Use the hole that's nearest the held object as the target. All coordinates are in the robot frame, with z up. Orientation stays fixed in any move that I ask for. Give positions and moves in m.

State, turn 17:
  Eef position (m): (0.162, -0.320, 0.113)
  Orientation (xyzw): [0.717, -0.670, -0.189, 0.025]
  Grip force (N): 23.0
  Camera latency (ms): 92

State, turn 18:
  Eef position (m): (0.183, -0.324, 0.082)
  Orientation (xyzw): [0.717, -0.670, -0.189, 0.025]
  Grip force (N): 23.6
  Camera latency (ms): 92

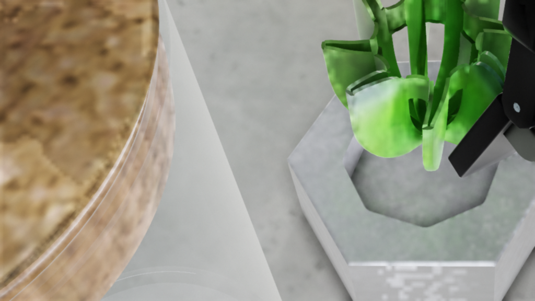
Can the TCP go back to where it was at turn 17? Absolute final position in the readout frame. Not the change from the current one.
(0.162, -0.320, 0.113)

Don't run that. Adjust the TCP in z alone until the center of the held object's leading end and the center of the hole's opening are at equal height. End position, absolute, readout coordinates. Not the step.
(0.183, -0.324, 0.066)

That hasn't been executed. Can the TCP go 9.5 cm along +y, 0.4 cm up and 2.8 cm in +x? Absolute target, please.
(0.211, -0.229, 0.086)
